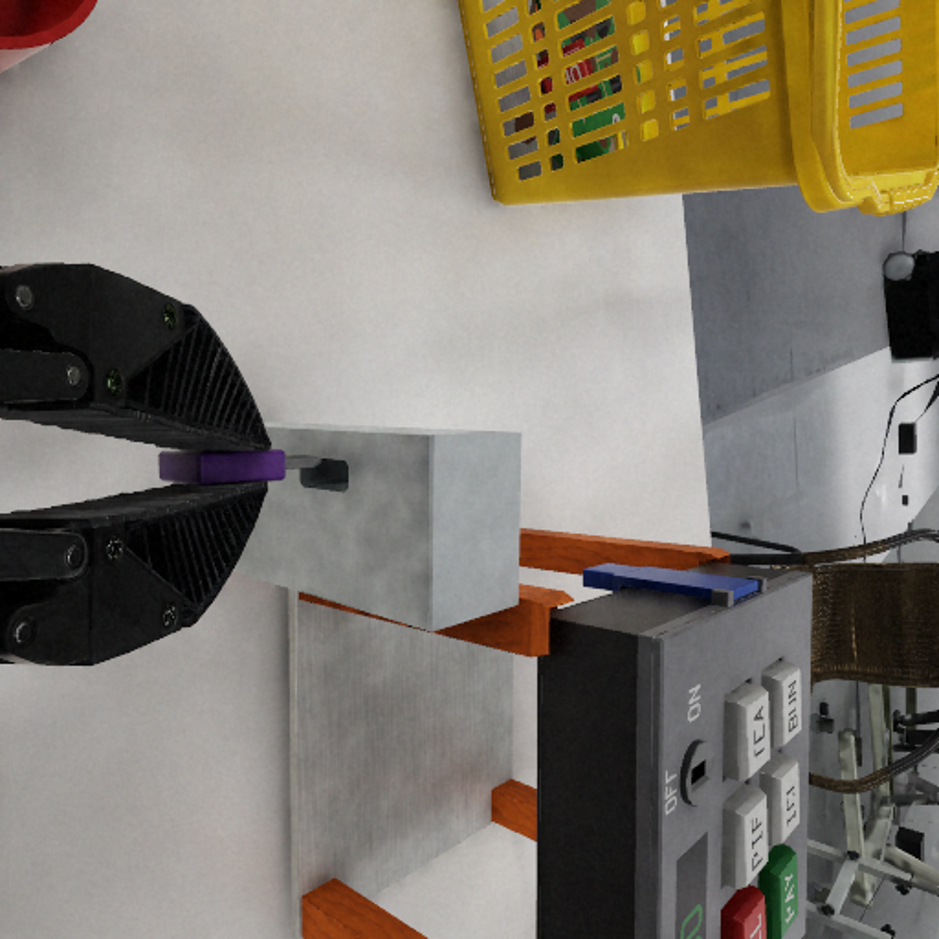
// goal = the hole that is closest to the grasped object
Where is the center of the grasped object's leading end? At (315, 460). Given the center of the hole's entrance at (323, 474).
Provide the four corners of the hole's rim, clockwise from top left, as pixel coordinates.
(299, 456), (348, 460), (348, 493), (299, 486)
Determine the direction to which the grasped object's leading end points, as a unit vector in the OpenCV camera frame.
[0.67, -0.05, 0.74]
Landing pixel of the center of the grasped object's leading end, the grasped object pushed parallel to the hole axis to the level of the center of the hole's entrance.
(316, 460)
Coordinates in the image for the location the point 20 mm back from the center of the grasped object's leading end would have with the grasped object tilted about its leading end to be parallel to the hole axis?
(258, 463)
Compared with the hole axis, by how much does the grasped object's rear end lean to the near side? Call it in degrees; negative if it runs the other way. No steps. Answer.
0
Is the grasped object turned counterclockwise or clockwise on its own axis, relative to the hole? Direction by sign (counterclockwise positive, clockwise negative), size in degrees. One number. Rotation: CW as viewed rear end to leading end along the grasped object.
1
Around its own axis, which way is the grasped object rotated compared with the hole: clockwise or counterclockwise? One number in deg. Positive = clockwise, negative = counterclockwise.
-1
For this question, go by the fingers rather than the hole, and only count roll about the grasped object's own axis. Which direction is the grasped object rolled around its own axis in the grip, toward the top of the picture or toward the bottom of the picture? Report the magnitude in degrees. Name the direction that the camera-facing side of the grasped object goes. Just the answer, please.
down, 2°
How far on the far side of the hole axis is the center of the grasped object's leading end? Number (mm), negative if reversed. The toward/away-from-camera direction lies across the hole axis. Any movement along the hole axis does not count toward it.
2.7
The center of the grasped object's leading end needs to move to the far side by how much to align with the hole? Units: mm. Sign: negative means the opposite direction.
-2.7
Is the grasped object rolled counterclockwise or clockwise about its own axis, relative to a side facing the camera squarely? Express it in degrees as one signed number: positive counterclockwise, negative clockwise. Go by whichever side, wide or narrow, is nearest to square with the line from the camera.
-4
